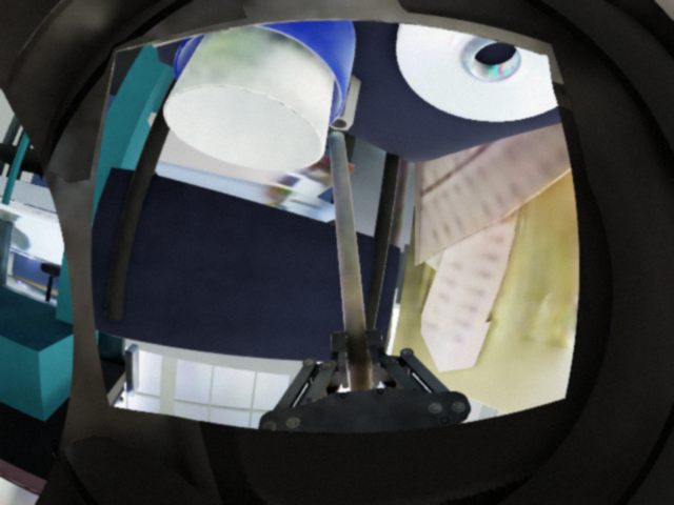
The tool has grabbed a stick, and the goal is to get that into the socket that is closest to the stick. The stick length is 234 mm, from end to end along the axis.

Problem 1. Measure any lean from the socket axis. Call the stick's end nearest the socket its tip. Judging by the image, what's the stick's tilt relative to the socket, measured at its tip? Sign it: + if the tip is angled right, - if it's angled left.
-13°
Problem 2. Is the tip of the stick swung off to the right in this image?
No.
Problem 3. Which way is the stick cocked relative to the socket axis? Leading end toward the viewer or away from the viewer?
away
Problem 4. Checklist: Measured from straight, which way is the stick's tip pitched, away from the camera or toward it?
The tip is pitched 15° away from the camera.
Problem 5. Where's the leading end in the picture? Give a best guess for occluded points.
[336, 136]
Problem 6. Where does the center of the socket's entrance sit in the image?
[338, 123]
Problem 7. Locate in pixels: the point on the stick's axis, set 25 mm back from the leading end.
[338, 159]
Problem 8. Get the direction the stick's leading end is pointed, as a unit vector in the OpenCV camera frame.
[-0.08, -0.93, 0.35]
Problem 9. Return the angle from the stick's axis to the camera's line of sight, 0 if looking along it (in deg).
47
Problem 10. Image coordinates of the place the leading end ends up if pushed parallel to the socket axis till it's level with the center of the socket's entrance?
[338, 124]
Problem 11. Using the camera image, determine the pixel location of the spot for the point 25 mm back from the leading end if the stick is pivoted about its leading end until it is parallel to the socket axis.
[330, 163]
